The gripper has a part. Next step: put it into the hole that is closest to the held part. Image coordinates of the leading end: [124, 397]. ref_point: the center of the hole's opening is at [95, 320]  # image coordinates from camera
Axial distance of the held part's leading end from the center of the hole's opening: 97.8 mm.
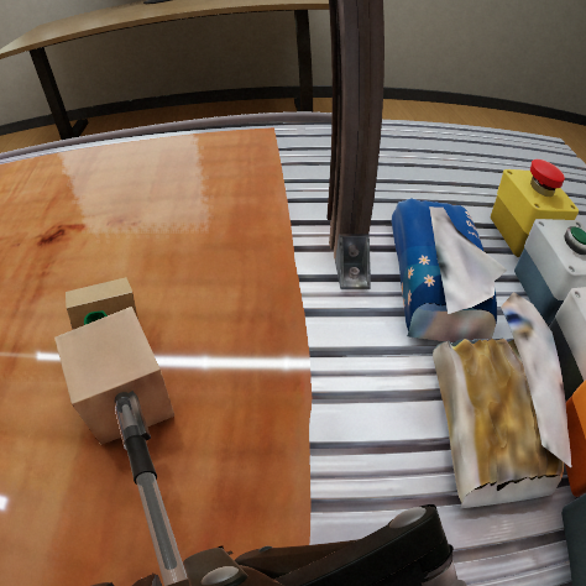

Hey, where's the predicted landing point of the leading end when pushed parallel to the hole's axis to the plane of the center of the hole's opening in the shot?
[106, 325]
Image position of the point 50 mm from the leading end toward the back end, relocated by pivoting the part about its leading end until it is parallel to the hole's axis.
[139, 454]
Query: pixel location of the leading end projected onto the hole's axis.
[110, 391]
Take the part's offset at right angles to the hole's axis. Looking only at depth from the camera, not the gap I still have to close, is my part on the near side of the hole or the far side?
It's on the far side.
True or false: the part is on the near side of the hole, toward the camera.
False
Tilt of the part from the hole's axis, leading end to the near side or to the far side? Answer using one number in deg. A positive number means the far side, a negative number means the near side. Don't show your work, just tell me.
0
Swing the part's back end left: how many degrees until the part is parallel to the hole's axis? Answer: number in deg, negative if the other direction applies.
1
